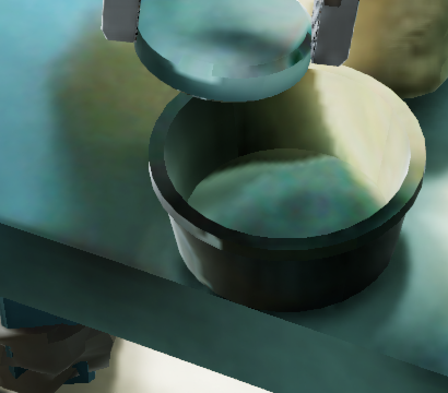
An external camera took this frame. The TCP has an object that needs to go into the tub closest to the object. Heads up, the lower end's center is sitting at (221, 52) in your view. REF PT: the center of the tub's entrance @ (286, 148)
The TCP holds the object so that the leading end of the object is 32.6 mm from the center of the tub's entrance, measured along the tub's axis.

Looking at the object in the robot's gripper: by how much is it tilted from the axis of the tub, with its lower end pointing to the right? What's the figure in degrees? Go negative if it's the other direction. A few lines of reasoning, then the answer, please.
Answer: Lower end at (221, 52)
10 mm back along its center line: (226, 19)
If it were straight, that would be at (220, 21)
The difference has a component of 5.4 px to the right
At about 4.11 px/mm, that's 5.4 / 4.11 = 1.3 mm
Its top leans asin(1.3 / 10) = 7° that way, so its lower end points to the left
Final answer: -7
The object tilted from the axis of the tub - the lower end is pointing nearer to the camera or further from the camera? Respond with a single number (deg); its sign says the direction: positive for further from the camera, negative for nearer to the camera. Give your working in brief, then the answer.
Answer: If it were straight, the object would be seen about 49° from end-on
It's seen about 53° from end-on
Its top leans 53 - 49 = 4° further from the camera, so its lower end points nearer to the camera
Final answer: -4
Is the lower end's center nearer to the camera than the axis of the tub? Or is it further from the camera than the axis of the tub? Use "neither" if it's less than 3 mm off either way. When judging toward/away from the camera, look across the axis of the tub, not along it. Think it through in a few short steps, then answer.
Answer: Lower end at (221, 52), tub at (286, 148)
Gap along the axis ≈ 32.6 mm
Pushed straight in, it lands at (224, 146)
Its miss has a component of 2.7 px further from the camera
Scale that way ≈ 2.68 px/mm
Offset = 2.7 / 2.68 = 1.0 mm
Final answer: neither
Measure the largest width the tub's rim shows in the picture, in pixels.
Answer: 246
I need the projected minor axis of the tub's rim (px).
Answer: 171
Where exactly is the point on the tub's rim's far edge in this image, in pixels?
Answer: (284, 66)
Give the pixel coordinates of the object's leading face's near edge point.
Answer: (222, 106)
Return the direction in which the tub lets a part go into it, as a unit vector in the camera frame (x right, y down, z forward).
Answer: [0.00, 0.70, 0.71]
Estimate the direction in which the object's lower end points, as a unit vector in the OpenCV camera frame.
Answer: [-0.13, 0.75, 0.65]
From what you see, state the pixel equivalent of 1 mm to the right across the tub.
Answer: 3.9
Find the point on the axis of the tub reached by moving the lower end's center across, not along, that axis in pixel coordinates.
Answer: (287, 54)
